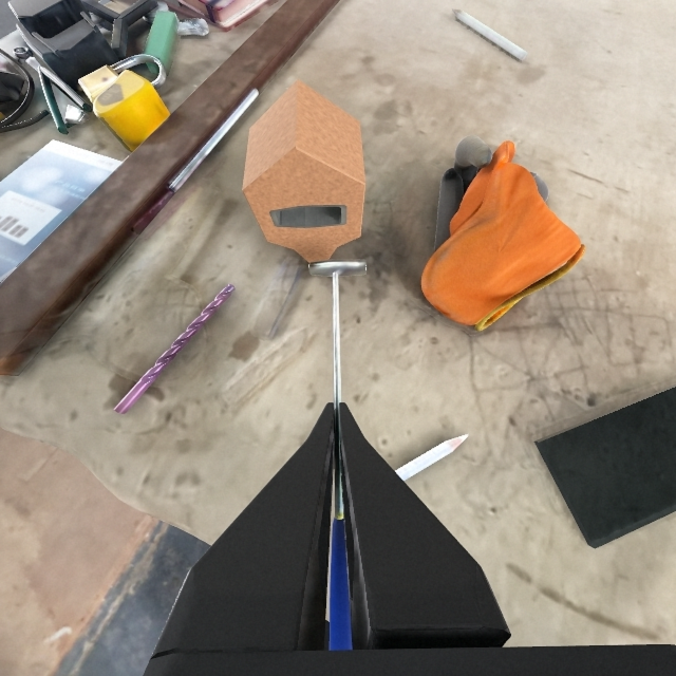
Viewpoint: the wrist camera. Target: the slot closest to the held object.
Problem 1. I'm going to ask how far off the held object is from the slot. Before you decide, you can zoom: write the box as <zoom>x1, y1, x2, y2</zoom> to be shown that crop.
<zoom>190, 150, 500, 460</zoom>
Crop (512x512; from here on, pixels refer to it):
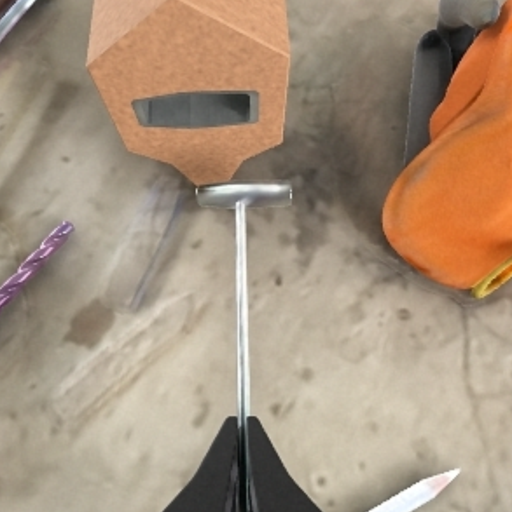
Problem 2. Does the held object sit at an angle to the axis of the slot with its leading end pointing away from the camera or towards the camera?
away
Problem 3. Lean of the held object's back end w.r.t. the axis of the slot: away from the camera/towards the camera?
towards
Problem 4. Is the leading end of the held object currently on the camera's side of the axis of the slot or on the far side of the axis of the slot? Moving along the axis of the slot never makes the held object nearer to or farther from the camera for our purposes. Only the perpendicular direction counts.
far side
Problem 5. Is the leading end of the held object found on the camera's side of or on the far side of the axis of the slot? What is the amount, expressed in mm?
13 mm to the far side
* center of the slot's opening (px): (197, 110)
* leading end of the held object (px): (244, 183)
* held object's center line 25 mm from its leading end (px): (245, 234)
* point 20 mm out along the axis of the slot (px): (196, 153)
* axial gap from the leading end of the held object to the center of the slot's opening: 24 mm
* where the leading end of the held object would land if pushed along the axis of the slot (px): (242, 135)
